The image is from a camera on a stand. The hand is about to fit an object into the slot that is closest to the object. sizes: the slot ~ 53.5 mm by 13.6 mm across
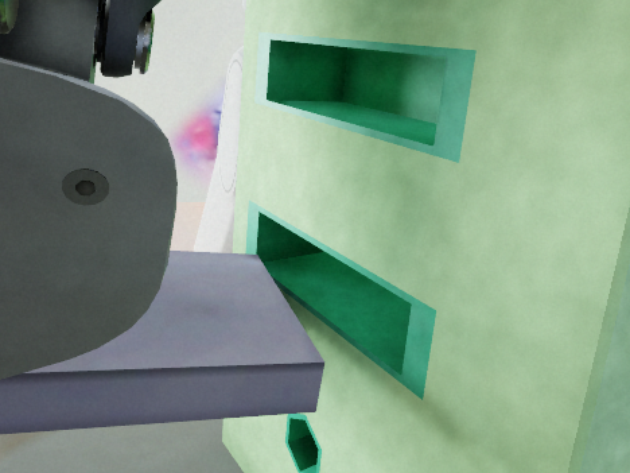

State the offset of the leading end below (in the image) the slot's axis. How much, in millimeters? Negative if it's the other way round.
6.0
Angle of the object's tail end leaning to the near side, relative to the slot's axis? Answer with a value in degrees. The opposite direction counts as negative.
-11
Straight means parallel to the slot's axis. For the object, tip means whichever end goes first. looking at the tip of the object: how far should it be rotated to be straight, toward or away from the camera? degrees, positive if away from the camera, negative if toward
+11°
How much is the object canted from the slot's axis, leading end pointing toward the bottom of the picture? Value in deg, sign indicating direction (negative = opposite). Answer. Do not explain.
12
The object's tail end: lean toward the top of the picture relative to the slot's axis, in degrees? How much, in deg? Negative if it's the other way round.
12
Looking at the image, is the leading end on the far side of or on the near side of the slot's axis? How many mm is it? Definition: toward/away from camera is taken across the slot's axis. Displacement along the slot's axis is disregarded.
Far side, 4.3 mm
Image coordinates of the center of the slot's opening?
[318, 279]
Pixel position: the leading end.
[281, 318]
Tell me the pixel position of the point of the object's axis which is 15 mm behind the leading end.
[206, 319]
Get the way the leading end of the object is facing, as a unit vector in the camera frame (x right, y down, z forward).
[0.92, 0.08, 0.38]
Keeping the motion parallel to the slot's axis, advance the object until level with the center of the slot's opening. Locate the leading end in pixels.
[313, 310]
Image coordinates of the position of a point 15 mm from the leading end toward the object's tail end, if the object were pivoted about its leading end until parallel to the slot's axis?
[211, 335]
